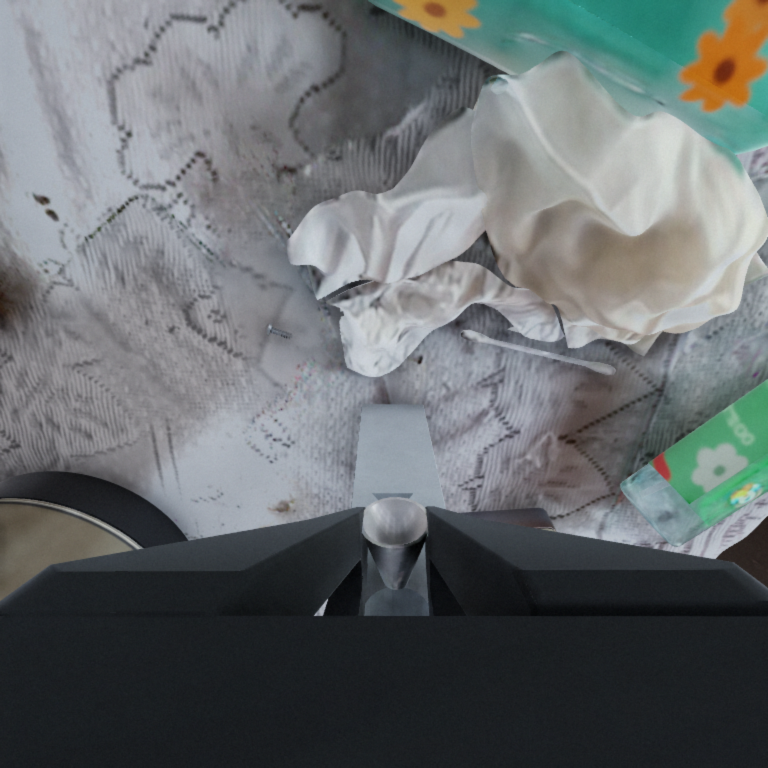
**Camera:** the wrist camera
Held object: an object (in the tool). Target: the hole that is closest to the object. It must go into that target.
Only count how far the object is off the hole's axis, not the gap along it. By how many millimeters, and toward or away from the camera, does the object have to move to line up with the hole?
5 mm toward the camera.
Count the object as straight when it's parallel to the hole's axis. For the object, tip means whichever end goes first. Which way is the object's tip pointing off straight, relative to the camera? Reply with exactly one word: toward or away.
away
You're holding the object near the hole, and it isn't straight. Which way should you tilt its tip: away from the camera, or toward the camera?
toward
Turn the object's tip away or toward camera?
toward
